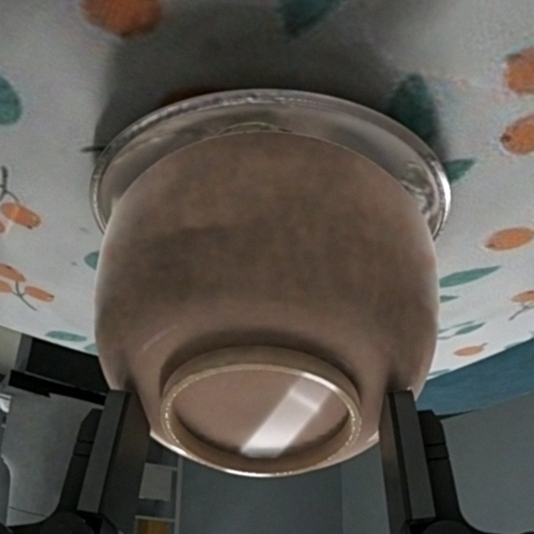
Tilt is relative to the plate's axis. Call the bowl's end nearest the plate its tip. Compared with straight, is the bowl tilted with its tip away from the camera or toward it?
It's tilted with its tip away from the camera.
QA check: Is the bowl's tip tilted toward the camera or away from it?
The tip is tilted 25° away from the camera.
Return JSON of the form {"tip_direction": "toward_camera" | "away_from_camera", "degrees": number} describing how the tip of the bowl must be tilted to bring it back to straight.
{"tip_direction": "toward_camera", "degrees": 25}
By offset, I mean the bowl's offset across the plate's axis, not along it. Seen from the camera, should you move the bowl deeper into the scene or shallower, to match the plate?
Deeper
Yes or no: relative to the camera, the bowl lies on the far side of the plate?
No
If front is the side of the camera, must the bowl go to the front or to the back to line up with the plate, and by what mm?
To the back, 6.0 mm.
